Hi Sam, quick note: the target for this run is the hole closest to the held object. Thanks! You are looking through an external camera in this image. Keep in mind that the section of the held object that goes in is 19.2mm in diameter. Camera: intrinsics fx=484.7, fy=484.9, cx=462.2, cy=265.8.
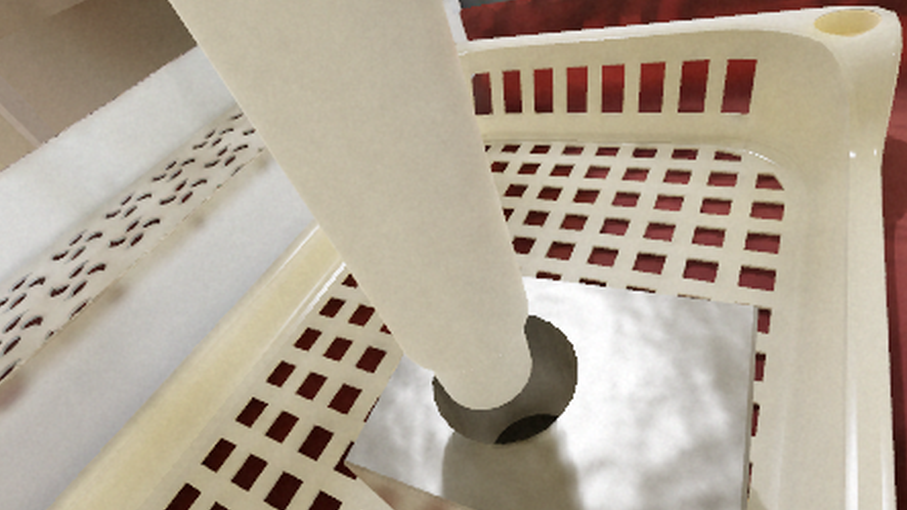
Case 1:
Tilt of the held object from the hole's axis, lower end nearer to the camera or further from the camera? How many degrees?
Further, 1 degree

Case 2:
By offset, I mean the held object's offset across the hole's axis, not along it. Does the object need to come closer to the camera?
No.

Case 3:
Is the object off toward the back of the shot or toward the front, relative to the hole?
Toward the front
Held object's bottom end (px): [486, 366]
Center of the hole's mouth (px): [503, 371]
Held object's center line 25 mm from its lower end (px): [437, 262]
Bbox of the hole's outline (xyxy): [432, 312, 579, 444]
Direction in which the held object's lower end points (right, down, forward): [0.28, 0.67, 0.69]
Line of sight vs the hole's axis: 34 degrees
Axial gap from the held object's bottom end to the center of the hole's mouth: 0.45 cm
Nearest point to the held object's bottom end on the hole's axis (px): [497, 356]
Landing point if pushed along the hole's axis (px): [492, 381]
